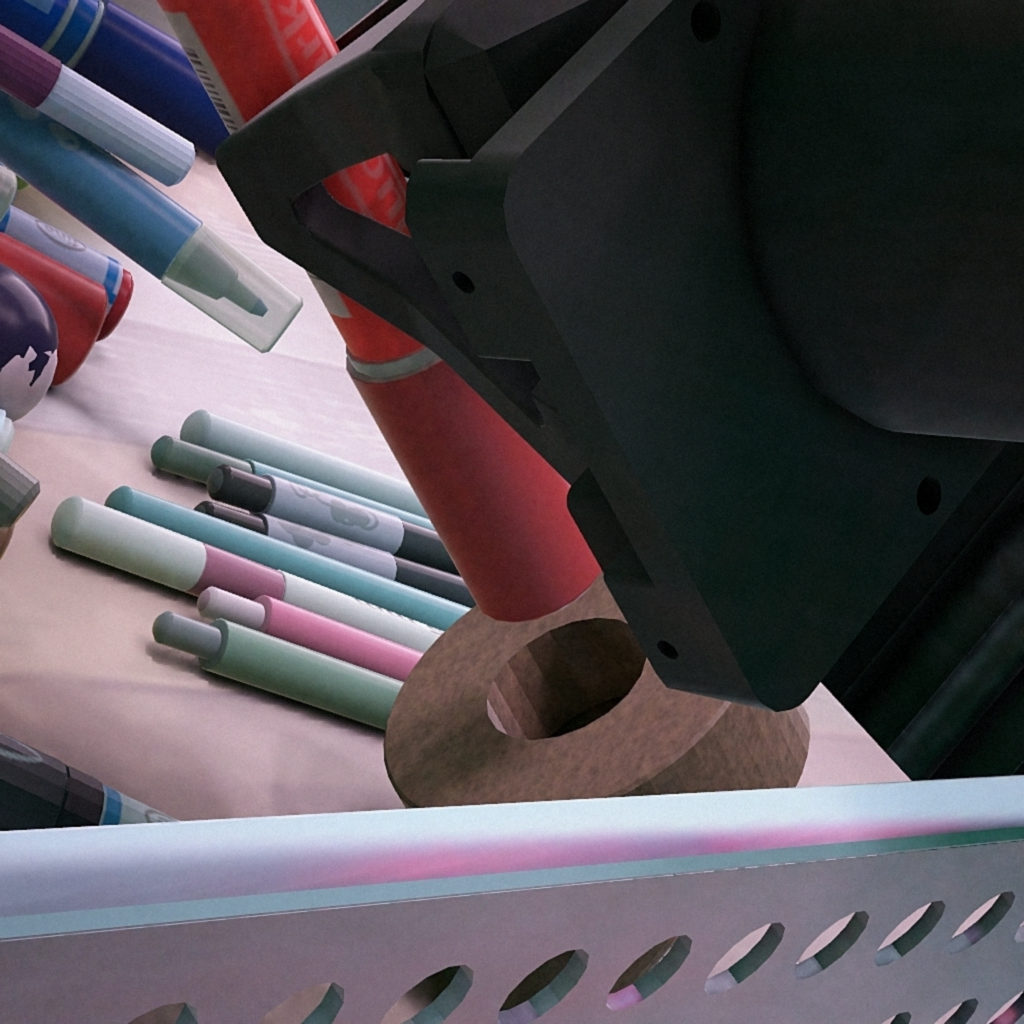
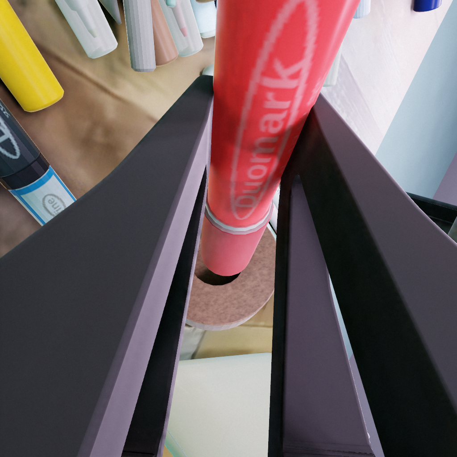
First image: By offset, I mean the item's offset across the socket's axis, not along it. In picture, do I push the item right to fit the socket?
No

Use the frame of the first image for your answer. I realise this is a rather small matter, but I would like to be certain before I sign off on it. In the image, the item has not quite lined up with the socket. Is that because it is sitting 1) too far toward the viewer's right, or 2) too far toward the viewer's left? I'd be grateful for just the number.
1
